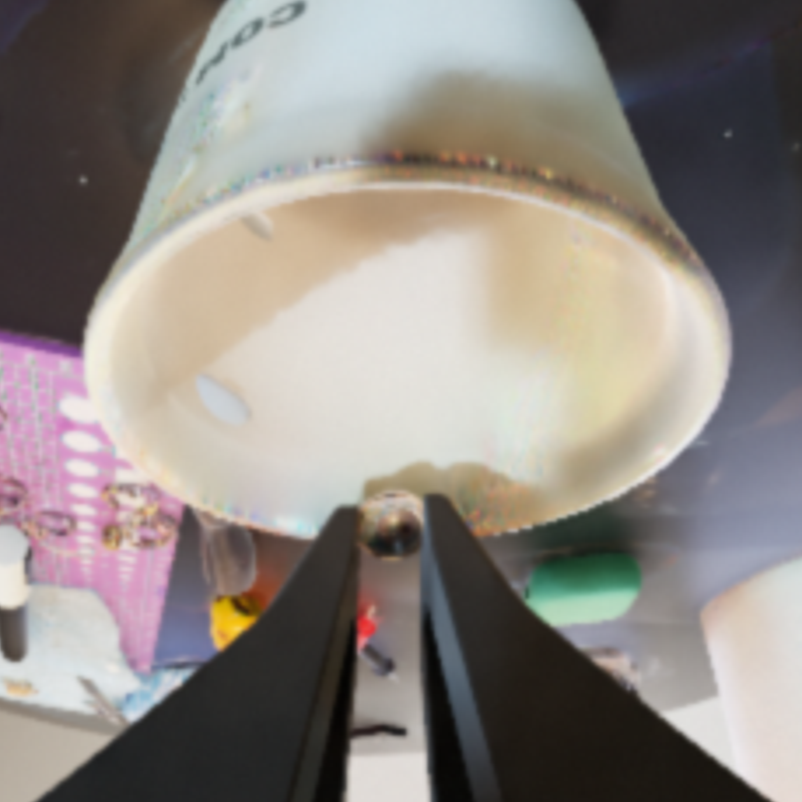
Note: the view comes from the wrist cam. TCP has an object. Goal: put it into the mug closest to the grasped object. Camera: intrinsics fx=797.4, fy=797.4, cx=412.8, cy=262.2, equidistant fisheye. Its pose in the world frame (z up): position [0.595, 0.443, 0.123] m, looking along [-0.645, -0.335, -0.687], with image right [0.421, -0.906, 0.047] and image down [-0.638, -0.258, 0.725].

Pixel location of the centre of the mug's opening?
x=401, y=419

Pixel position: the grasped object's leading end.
x=392, y=522

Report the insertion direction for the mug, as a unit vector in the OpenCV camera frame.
[-0.05, -0.73, 0.69]

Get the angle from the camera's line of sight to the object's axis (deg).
42.3

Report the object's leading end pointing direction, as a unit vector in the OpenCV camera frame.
[-0.05, -0.40, 0.91]

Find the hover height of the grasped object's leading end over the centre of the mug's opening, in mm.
3

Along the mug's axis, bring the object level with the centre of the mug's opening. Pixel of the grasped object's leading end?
x=392, y=503

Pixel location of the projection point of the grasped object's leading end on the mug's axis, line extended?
x=402, y=440

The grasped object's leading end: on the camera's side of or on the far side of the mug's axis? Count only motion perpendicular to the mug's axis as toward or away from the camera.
Far side

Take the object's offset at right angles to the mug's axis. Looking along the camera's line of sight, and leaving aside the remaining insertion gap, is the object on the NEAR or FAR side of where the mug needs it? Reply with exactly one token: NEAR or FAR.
FAR

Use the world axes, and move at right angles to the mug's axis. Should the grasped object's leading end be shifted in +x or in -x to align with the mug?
+x

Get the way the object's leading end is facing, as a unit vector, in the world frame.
[-0.35, -0.16, -0.92]

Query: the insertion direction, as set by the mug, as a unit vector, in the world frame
[0.00, 0.00, -1.00]

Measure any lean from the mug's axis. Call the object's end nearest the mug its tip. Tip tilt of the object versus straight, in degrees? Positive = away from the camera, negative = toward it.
+22.9°

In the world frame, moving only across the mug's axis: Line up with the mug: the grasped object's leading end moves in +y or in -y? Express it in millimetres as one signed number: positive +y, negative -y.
8
